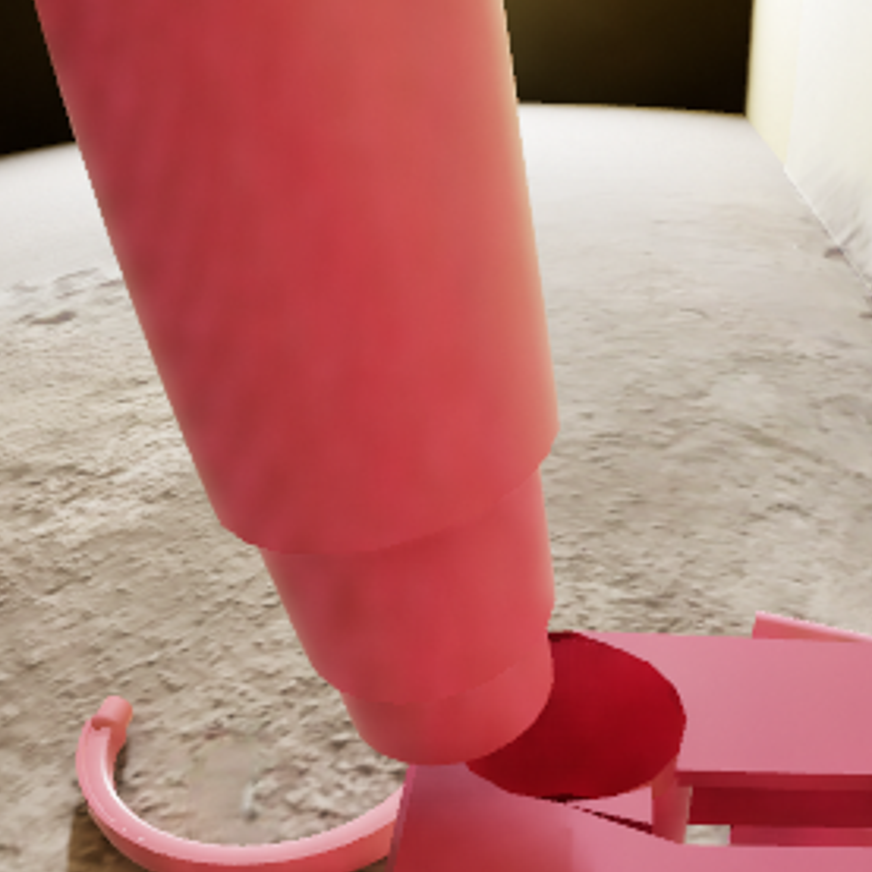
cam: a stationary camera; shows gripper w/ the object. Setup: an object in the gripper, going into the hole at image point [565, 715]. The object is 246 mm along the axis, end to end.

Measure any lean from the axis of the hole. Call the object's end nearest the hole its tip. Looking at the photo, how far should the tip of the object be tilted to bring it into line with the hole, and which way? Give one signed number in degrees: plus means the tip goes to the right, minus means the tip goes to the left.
-8°
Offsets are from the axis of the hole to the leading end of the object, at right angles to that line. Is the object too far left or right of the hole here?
left
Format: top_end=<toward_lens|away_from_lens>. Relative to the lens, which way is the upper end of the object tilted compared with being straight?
top_end=toward_lens
